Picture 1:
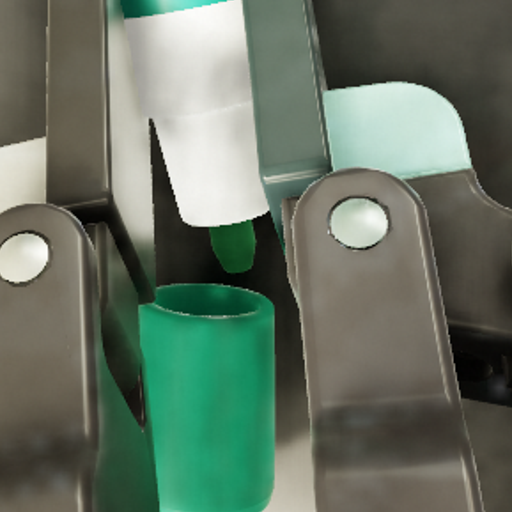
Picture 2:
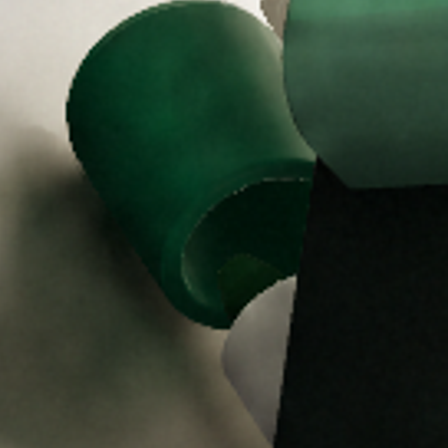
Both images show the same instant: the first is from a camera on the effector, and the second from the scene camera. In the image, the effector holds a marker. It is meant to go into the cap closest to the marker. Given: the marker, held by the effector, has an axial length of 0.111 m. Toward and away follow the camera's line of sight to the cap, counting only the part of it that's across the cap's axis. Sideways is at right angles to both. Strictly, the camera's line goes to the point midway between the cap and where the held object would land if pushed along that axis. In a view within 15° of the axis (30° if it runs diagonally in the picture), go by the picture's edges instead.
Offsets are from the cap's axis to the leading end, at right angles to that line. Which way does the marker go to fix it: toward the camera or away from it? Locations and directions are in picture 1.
Toward the camera, 2 mm.
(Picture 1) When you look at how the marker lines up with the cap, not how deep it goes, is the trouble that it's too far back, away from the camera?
Yes
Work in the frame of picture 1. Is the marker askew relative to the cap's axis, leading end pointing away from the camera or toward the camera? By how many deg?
Away, 3°
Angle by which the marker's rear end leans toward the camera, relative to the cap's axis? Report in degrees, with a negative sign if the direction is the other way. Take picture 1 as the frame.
3
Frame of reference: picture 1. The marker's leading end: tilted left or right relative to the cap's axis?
Right
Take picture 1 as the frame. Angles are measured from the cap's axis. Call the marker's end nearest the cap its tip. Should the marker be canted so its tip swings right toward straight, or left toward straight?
Left
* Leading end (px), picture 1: (238, 269)
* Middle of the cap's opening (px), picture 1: (207, 300)
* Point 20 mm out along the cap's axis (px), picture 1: (215, 133)
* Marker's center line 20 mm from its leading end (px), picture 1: (207, 107)
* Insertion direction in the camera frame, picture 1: [-0.04, 1.00, 0.07]
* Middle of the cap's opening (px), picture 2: (265, 248)
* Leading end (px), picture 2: (233, 269)
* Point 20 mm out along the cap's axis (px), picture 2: (364, 402)
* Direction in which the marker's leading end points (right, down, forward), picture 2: [-0.55, -0.62, 0.55]
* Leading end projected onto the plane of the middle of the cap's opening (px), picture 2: (218, 244)
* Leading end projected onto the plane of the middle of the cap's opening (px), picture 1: (237, 298)
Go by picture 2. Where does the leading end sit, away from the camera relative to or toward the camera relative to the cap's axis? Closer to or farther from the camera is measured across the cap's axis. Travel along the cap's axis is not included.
Toward
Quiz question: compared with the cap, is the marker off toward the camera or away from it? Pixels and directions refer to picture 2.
Toward it
